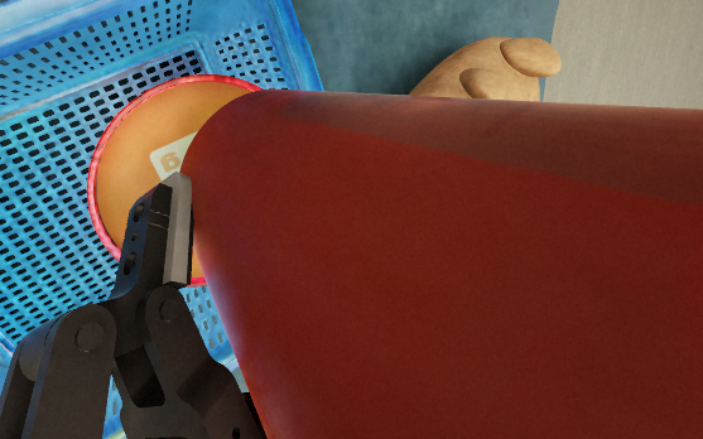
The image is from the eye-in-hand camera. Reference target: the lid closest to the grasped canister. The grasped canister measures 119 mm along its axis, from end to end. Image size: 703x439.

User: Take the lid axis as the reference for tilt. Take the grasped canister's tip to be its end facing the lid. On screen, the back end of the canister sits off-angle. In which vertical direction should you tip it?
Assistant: Up
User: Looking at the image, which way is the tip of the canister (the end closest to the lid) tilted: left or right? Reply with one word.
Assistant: left
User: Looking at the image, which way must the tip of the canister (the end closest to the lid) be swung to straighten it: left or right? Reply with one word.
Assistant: right
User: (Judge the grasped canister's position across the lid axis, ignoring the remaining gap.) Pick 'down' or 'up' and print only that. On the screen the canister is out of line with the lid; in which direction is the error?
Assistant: up
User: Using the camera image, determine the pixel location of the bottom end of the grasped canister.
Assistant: (262, 176)
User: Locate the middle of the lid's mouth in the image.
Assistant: (212, 188)
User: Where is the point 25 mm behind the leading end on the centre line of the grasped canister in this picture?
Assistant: (295, 199)
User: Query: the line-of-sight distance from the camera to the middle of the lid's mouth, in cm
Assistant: 16.2 cm
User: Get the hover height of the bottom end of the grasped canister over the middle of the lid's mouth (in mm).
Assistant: 19.9
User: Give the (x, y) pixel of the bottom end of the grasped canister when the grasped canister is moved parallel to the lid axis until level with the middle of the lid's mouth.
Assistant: (248, 165)
